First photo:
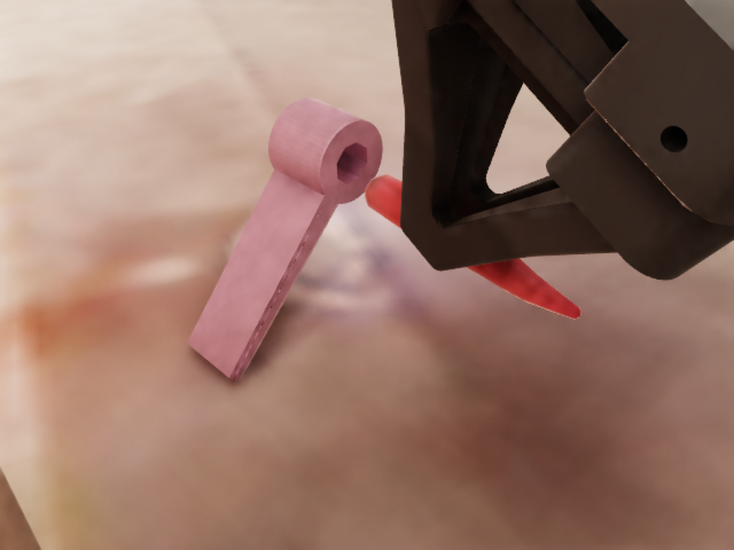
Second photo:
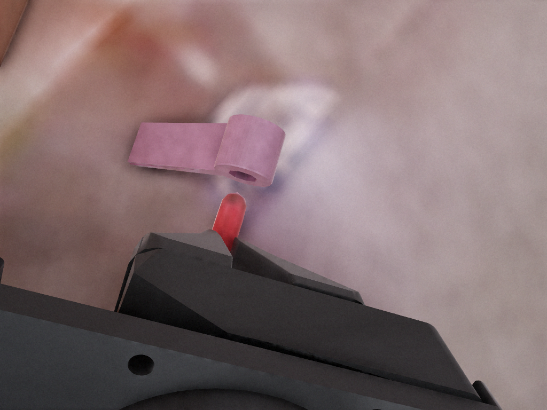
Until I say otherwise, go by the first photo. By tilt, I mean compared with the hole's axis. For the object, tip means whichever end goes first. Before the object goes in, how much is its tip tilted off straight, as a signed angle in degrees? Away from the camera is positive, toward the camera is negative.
-6°

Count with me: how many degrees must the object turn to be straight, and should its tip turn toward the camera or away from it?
6 degrees, away from the camera.

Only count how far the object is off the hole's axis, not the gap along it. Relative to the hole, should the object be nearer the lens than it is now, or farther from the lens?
Nearer

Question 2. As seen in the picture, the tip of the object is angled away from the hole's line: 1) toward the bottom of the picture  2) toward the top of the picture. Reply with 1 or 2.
2

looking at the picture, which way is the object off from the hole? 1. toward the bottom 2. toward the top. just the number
1

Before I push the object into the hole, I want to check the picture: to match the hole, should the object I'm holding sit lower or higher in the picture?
higher

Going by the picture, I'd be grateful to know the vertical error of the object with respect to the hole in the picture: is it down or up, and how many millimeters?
Down, 2.9 mm
